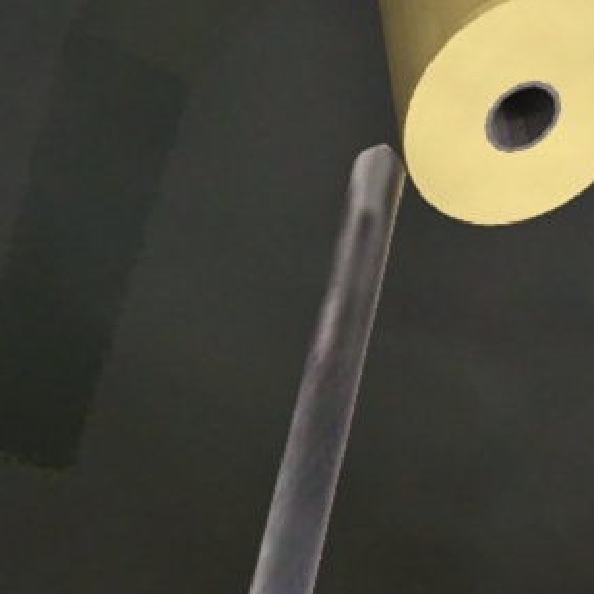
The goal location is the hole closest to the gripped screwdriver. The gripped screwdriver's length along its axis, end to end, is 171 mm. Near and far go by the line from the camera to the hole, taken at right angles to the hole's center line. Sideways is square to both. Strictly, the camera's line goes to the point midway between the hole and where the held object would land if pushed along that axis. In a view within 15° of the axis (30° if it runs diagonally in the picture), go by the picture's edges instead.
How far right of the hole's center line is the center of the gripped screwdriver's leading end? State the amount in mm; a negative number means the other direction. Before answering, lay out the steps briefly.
Leading end at (384, 144), hole at (522, 117)
Gap along the axis ≈ 5.2 mm
Pushed straight in, it lands at (376, 93)
Its miss has a component of 141.8 px left
Scale that way ≈ 14.54 px/mm
Offset = 141.8 / 14.54 = 9.8 mm
So: -9.8

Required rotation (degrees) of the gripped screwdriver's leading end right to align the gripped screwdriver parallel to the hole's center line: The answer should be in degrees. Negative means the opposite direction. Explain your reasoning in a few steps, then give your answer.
Leading end at (384, 144)
30 mm back along its center line: (313, 470)
If it were straight, that would be at (435, 483)
The difference has a component of 114.7 px left
At about 16.17 px/mm, that's 114.7 / 16.17 = 7.1 mm
Its back end leans asin(7.1 / 30) = 14° that way, so its leading end points right
So: -14

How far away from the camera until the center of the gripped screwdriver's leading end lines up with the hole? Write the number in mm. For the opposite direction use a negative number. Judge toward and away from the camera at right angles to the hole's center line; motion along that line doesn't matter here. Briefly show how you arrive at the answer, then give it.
Leading end at (384, 144), hole at (522, 117)
Gap along the axis ≈ 5.2 mm
Pushed straight in, it lands at (376, 93)
Its miss has a component of 76.0 px closer to the camera
Scale that way ≈ 12.62 px/mm
Offset = 76.0 / 12.62 = 6.0 mm
So: +6.0

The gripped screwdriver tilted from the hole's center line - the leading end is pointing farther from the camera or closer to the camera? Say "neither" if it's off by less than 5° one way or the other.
farther
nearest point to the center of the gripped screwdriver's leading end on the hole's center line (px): (532, 167)
